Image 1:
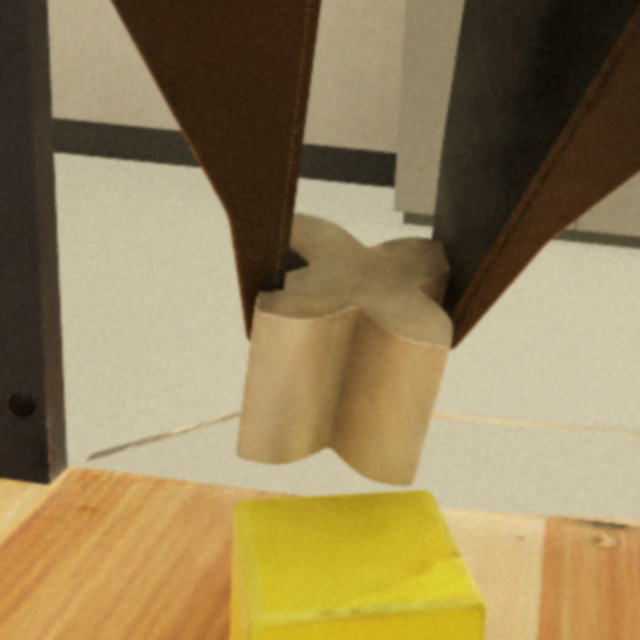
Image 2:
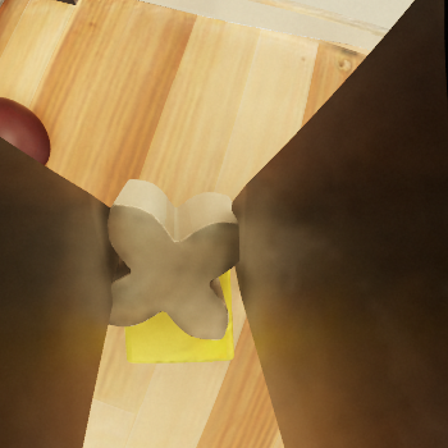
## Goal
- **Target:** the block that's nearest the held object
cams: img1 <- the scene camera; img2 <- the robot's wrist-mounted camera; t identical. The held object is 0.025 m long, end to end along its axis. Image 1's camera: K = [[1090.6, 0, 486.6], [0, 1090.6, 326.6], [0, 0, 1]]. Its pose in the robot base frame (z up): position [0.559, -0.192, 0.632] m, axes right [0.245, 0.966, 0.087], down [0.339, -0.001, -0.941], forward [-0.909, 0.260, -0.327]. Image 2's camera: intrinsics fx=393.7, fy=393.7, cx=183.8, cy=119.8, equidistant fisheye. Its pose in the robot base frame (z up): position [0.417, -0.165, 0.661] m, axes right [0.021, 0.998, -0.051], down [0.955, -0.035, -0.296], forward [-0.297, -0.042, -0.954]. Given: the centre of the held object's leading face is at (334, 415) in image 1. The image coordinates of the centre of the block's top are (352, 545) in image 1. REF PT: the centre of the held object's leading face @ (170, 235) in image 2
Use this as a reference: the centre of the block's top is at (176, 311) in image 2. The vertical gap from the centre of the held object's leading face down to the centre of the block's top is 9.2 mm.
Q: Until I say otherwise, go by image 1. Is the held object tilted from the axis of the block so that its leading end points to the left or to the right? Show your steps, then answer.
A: Leading end at (334, 415)
20 mm back along its center line: (356, 304)
If it were straight, that would be at (340, 281)
The difference has a component of 17.6 px to the right
At about 7.51 px/mm, that's 17.6 / 7.51 = 2.3 mm
Its tail end leans asin(2.3 / 20) = 7° that way, so its leading end points to the left
Final answer: left
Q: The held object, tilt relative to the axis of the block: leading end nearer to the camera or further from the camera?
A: further
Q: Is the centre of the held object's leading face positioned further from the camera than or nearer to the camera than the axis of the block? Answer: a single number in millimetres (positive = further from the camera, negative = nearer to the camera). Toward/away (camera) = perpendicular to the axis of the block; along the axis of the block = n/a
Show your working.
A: Leading end at (334, 415), block at (352, 545)
Gap along the axis ≈ 9.2 mm
Pushed straight on, it lands at (331, 473)
Its miss has a component of 71.1 px further from the camera
Scale that way ≈ 3.58 px/mm
Offset = 71.1 / 3.58 = 19.9 mm
Final answer: 19.9
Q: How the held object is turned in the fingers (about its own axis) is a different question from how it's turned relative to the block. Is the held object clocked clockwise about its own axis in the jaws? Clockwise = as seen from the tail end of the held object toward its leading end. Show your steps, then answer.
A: Across its leading end, its midline runs from (248, 400) to (418, 430)
Square in the fingers, that would run from (247, 414) to (417, 417)
So it's rolled about 13° clockwise
Final answer: yes
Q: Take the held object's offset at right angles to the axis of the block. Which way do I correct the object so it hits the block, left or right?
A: right
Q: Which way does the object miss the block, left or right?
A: left
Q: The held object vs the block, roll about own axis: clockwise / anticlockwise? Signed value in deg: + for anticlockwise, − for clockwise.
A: -13
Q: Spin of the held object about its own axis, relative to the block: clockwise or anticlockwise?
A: clockwise
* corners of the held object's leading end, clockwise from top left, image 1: (262, 348), (422, 377), (413, 490), (232, 459)
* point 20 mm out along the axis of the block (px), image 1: (360, 403)
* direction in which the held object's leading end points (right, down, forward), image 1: [-0.23, 0.78, 0.58]
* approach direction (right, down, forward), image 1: [-0.09, 0.94, 0.33]
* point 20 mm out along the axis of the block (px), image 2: (169, 328)
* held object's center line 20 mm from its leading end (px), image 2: (170, 267)
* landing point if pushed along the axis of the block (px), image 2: (173, 235)
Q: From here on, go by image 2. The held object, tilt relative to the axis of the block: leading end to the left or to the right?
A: left
